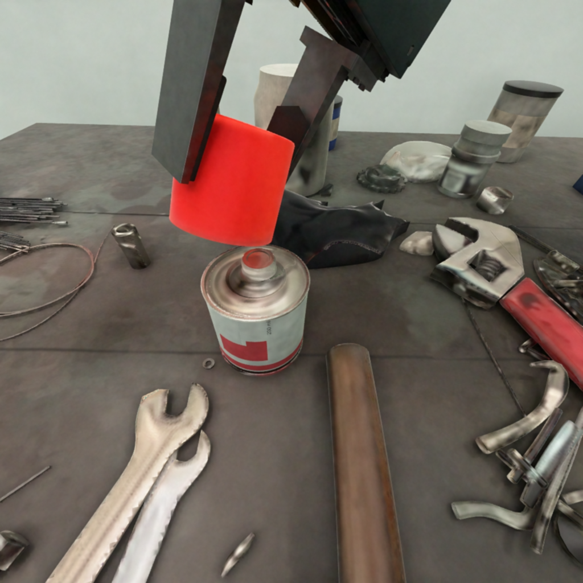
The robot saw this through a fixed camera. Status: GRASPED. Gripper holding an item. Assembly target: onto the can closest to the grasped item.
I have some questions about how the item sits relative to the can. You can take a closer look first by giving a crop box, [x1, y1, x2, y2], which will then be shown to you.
[80, 60, 340, 320]
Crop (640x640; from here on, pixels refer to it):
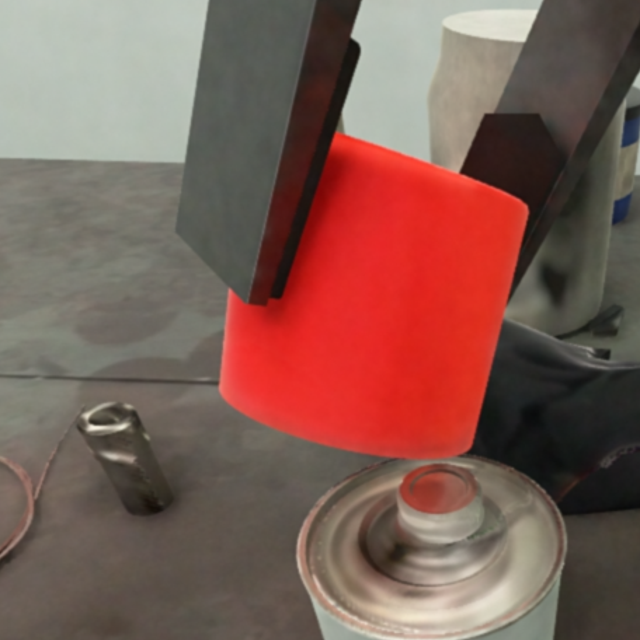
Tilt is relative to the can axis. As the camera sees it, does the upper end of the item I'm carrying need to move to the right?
No
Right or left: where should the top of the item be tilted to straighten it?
left
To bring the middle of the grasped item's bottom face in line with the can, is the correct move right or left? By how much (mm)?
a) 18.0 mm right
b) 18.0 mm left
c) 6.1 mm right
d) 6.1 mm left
a
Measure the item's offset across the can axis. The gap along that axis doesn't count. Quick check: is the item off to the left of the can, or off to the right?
It's off to the left.
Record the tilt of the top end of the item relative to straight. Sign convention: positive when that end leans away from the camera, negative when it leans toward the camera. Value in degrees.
19°
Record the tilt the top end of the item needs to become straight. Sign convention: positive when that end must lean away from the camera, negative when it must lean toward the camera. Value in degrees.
-19°
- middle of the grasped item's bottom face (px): (353, 411)
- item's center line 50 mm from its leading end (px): (396, 168)
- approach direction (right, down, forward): [-0.03, 0.67, 0.74]
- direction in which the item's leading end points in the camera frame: [-0.28, 0.86, 0.42]
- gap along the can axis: 23.4 mm
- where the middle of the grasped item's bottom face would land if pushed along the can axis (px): (367, 488)
